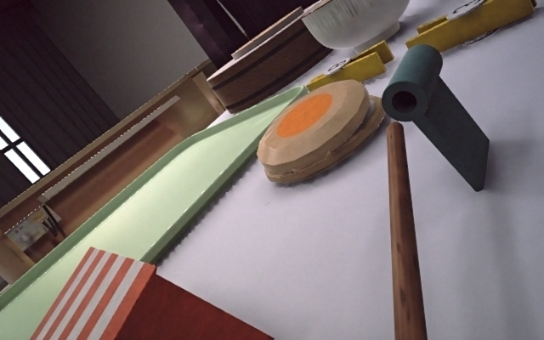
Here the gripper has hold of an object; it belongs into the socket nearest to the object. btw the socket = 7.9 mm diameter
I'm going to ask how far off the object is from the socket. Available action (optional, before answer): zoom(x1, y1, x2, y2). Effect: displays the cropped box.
zoom(310, 60, 450, 200)
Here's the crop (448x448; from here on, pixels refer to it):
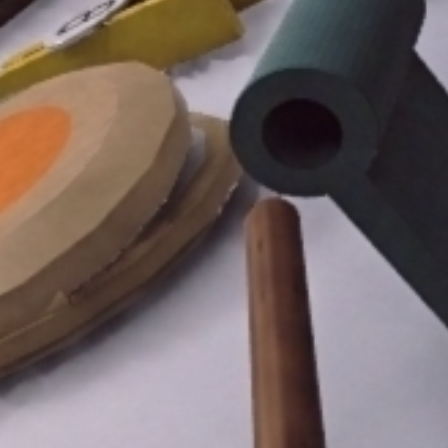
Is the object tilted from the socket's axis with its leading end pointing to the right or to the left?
left
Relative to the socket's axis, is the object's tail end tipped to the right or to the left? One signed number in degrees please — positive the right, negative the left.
14
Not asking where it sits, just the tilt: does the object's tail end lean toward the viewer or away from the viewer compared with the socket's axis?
toward
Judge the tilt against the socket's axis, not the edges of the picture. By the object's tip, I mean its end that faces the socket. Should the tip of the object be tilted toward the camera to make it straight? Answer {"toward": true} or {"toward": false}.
{"toward": true}
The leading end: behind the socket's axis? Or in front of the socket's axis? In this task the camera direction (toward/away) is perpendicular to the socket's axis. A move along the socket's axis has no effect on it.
behind
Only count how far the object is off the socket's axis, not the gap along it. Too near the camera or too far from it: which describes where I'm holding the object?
Too far from it.
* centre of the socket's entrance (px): [301, 134]
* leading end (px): [271, 215]
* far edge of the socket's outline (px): [286, 166]
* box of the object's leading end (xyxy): [244, 193, 299, 238]
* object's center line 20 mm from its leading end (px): [281, 340]
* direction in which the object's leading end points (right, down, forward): [0.19, -0.61, 0.77]
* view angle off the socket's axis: 29 degrees
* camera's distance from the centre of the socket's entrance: 14.1 cm
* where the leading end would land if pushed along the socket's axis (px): [291, 171]
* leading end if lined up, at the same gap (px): [281, 177]
